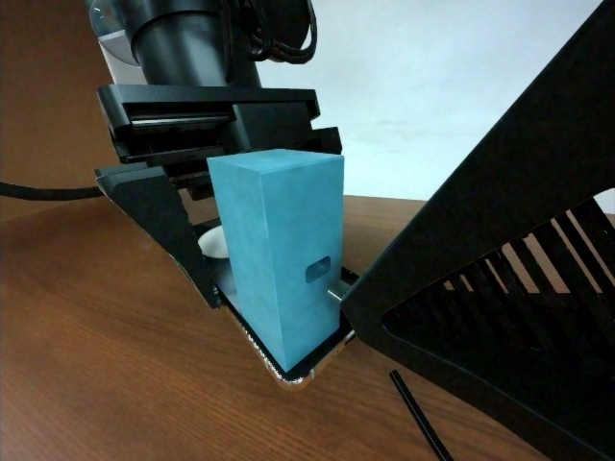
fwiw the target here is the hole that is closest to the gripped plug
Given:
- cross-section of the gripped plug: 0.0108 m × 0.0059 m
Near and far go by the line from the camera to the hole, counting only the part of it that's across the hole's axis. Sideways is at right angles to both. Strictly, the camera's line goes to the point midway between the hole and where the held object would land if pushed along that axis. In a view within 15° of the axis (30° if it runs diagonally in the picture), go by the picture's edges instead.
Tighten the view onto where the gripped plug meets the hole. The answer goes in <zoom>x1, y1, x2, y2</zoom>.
<zoom>280, 220, 380, 320</zoom>
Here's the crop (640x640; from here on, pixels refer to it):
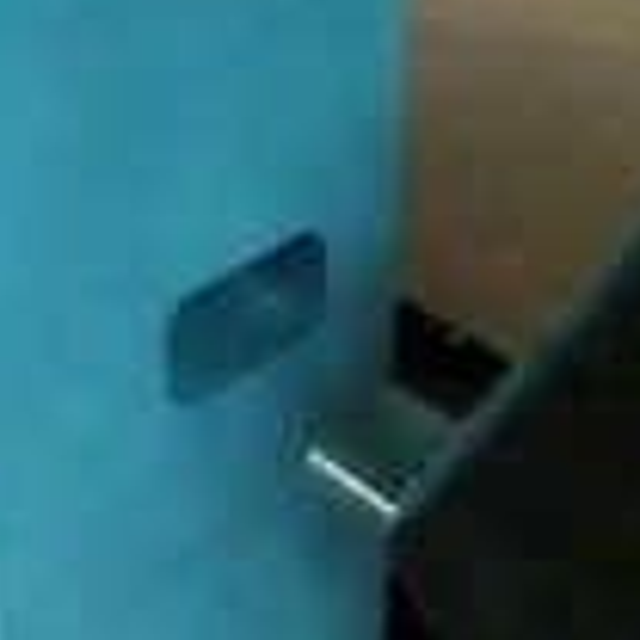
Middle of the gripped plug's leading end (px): (347, 427)
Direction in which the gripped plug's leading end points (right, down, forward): [-0.73, -0.38, 0.56]
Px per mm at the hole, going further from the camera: 10.6
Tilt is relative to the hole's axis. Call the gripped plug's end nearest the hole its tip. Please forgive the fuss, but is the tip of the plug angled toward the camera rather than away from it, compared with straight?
Yes
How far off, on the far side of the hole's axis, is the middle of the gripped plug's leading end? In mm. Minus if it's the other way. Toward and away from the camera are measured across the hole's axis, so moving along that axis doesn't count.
5.2
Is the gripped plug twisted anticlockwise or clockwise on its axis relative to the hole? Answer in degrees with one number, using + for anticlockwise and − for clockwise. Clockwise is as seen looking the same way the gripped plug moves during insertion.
1
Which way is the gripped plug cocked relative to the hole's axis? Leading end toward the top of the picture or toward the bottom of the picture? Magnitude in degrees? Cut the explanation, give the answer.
0°
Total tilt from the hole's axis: 9°
